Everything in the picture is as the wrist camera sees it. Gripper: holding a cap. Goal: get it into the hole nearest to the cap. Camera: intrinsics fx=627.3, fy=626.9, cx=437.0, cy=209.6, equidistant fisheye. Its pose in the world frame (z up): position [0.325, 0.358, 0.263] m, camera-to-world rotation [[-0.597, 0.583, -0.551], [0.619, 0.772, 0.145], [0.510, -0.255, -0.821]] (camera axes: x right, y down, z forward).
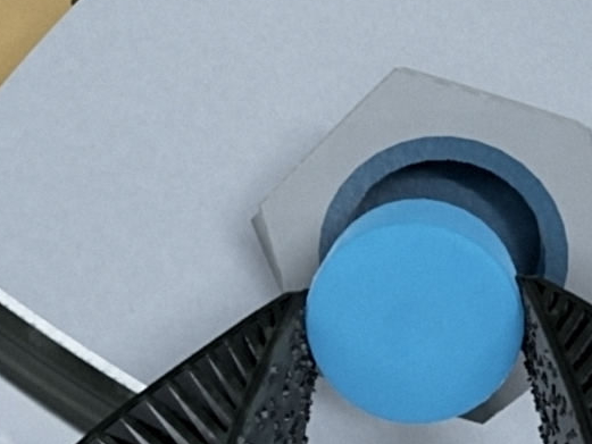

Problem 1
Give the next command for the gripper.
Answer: Swing the cap's rear end 4 degrees away from the camera, pivoting on its leading end. Shift the cap 2.8 mm right and 2.7 mm towards the camera. Then slide it straight in.
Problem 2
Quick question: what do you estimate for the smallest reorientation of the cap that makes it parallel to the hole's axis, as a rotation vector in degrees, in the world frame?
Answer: [-1, 4, 1]
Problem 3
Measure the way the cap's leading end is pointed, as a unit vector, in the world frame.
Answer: [-0.66, 0.03, -0.75]
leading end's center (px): [418, 297]
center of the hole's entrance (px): [442, 262]
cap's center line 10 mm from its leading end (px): [415, 317]
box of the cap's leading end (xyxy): [321, 199, 518, 386]
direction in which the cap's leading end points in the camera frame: [0.03, -0.16, 0.99]
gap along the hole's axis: 13.0 mm
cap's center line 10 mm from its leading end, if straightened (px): [413, 321]
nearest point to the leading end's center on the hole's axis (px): [438, 286]
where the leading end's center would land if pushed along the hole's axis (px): [424, 272]
